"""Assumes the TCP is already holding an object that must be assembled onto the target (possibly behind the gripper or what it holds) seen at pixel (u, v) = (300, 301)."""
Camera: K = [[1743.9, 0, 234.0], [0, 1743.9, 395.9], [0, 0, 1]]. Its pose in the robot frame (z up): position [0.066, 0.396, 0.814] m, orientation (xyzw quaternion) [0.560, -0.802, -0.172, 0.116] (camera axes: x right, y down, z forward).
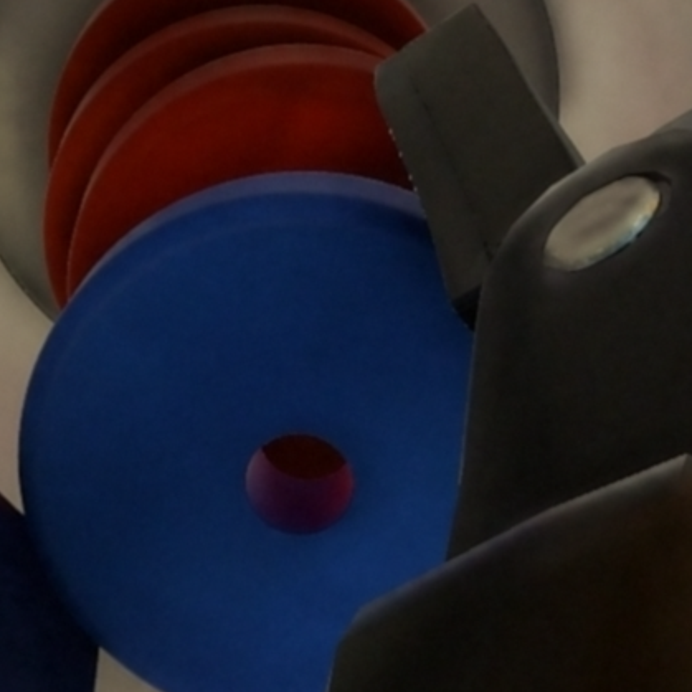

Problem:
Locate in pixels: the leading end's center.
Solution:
(307, 432)
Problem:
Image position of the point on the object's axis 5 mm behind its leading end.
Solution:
(303, 458)
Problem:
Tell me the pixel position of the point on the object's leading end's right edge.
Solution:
(579, 419)
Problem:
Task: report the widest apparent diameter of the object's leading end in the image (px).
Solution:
537
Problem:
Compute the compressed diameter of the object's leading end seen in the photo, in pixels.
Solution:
502
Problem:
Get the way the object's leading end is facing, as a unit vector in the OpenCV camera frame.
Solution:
[0.10, -0.32, 0.94]
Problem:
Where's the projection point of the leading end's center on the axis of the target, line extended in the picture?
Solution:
(308, 402)
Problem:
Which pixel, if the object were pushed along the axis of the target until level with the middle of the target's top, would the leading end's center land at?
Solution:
(299, 328)
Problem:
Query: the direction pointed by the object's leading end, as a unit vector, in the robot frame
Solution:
[-0.12, -0.05, -0.99]
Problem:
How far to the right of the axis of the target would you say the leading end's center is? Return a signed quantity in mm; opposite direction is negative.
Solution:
-0.2
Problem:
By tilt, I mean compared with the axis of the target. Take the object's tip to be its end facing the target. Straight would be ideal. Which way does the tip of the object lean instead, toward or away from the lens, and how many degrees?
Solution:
Away from the lens, 6°
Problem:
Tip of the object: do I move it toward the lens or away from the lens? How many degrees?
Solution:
Toward the lens, 6°
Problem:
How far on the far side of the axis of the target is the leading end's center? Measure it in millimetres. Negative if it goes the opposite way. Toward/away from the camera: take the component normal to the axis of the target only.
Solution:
2.2
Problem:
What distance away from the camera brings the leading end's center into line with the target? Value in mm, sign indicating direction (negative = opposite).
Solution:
-2.2
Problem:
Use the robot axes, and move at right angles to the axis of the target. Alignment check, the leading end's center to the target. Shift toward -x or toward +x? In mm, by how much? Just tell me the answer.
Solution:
2.1 mm +x
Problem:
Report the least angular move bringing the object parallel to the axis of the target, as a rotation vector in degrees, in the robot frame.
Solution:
[3, -7, 0]
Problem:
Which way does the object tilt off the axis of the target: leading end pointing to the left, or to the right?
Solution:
right
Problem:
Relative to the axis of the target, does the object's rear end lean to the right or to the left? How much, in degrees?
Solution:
5° left
